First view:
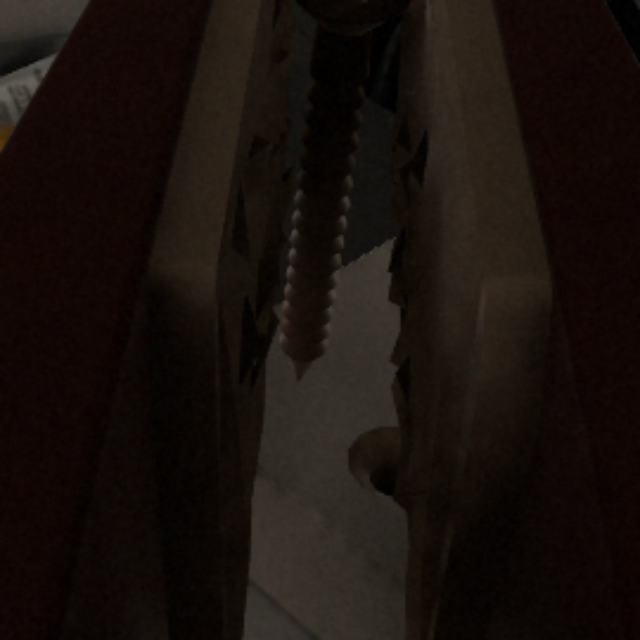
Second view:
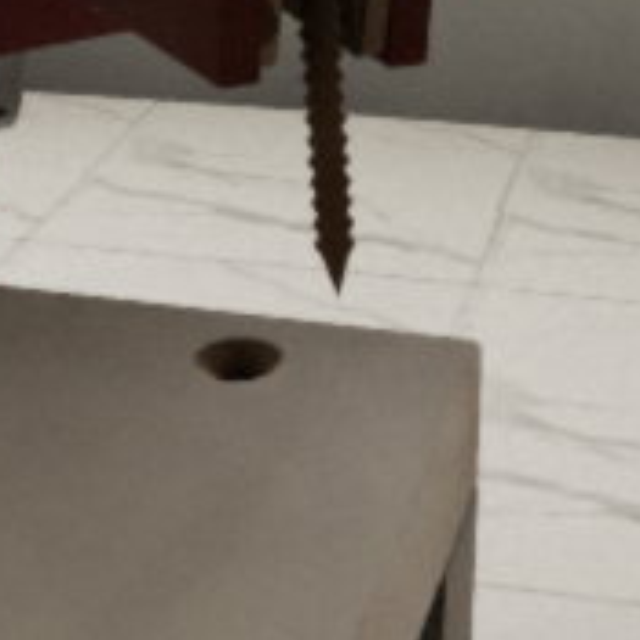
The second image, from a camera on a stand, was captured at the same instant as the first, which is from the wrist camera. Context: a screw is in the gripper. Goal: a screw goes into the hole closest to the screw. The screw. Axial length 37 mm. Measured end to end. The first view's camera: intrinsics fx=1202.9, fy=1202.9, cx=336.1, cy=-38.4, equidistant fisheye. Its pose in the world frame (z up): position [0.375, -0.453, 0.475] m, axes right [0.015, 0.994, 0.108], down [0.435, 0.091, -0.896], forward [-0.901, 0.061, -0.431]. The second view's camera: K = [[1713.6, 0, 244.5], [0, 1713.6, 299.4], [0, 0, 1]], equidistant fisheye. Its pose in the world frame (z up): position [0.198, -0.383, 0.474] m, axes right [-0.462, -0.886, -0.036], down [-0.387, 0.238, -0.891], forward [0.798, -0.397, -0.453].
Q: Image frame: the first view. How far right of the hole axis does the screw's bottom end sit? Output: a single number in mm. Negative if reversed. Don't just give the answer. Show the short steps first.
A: Leading end at (298,382), hole at (397,462)
Gap along the axis ≈ 5.1 mm
Pushed straight in, it lands at (292,426)
Its miss has a component of 109.1 px left
Scale that way ≈ 12.91 px/mm
Offset = 109.1 / 12.91 = 8.5 mm
Final answer: -8.5
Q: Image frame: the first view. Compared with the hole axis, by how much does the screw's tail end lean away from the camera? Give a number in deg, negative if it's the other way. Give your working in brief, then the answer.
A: Leading end at (298,382)
30 mm back along its center line: (339,71)
If it were straight, that would be at (342,40)
The difference has a component of 28.7 px closer to the camera
At about 8.29 px/mm, that's 28.7 / 8.29 = 3.5 mm
Its tail end leans asin(3.5 / 30) = 7° that way, so its leading end points farther from the camera
Final answer: -7
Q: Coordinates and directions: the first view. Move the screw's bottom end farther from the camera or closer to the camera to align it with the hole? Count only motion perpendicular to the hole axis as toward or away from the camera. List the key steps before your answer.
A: The first view: leading end at (298,382), hole at (397,462)
The second view: leading end at (338,298), hole at (238,359)
Let g be the gap along the axis, d the offset away from the first view's camera, and s the offset to the right in the first view
s ≈ -8.5 mm
In the first view it looks 4.4 mm out along the axis: 0.66 g + 0.75 d + 0.05 s = 4.4
In the second view it looks 4.8 mm out along the axis: 0.88 g - 0.46 d - 0.15 s = 4.8
Solving: g = 5.0 mm, d = 2.0 mm
Final answer: Closer
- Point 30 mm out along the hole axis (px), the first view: (463,146)
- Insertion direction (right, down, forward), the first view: [-0.11, 0.90, 0.43]
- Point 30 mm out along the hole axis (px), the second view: (224,22)
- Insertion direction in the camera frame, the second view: [0.04, 0.89, 0.45]
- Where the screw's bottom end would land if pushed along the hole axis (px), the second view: (339,350)
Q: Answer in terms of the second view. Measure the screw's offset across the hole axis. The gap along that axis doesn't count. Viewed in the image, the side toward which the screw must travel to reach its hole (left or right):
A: Left
